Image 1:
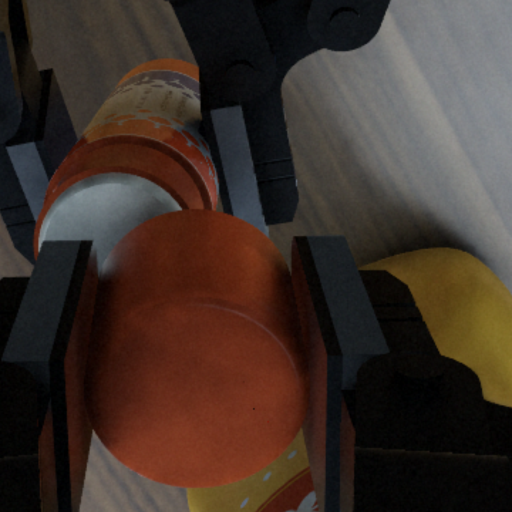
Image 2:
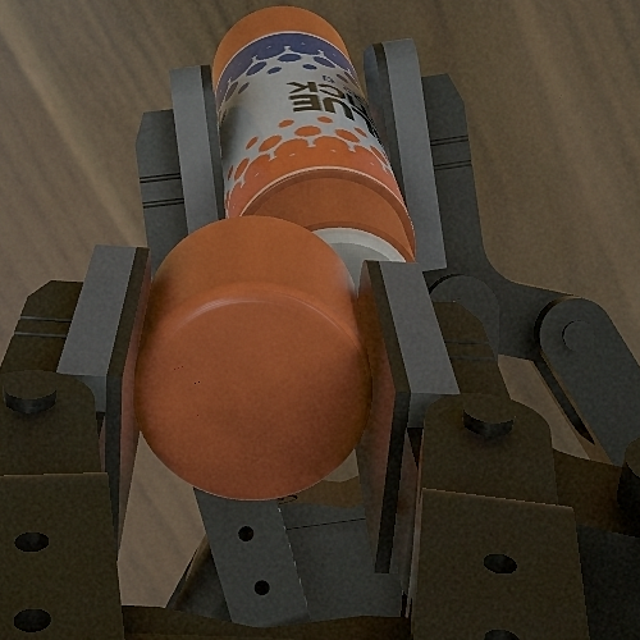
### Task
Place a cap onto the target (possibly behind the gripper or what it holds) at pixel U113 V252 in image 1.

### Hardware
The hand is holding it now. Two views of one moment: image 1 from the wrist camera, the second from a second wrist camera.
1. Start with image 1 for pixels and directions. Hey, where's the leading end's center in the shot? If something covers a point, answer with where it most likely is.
(194, 299)
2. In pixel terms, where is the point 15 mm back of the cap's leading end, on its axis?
(196, 355)
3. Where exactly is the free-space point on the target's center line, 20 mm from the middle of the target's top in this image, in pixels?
(92, 301)
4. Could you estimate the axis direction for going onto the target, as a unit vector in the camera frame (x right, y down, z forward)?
[0.06, -0.20, 0.98]
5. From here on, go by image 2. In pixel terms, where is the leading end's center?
(252, 316)
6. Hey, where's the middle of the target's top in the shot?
(337, 310)
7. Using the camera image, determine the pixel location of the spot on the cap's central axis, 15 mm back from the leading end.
(252, 364)
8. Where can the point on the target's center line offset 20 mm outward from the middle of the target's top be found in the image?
(357, 391)
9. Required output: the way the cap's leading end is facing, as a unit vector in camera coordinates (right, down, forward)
[-0.02, -0.35, 0.94]
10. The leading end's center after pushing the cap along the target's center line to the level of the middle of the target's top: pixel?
(248, 284)
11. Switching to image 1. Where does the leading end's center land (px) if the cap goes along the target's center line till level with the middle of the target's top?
(198, 278)
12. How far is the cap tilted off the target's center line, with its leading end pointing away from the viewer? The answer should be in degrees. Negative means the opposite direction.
-6
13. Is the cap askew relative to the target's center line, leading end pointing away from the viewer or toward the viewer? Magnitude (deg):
6 deg toward
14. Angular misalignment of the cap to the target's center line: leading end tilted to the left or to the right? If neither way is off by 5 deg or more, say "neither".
Left
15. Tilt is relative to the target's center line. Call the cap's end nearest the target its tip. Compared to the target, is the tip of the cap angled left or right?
Left.
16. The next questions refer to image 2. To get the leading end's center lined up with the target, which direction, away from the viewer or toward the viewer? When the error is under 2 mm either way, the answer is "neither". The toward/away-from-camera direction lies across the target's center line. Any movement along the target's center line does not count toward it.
Away
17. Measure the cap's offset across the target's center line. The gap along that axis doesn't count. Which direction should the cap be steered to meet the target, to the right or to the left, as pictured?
It should be steered to the right.
